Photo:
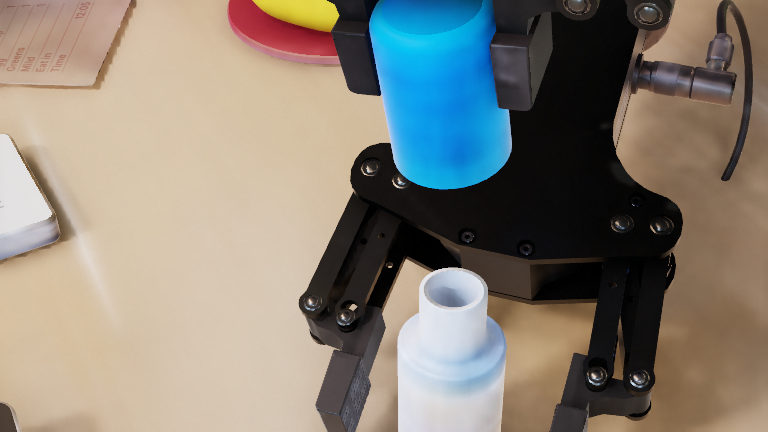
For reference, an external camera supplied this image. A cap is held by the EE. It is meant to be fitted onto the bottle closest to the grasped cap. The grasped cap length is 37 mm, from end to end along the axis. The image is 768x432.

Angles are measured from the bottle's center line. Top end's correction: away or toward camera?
away
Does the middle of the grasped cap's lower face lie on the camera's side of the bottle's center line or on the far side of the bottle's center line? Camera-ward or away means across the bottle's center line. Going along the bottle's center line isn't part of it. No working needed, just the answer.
far side
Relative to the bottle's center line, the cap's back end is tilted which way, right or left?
left
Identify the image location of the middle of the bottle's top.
x=453, y=289
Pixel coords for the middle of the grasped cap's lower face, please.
x=452, y=148
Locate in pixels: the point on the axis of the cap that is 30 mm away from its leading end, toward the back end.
x=436, y=35
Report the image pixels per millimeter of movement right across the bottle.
4.3
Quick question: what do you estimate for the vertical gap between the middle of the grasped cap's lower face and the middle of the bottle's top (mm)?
35.7 mm
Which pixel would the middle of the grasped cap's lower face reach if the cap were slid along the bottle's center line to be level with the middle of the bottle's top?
x=448, y=272
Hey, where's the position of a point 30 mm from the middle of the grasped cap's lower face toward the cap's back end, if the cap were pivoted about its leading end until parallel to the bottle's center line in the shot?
x=455, y=26
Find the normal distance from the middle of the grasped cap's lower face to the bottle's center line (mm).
6.3 mm
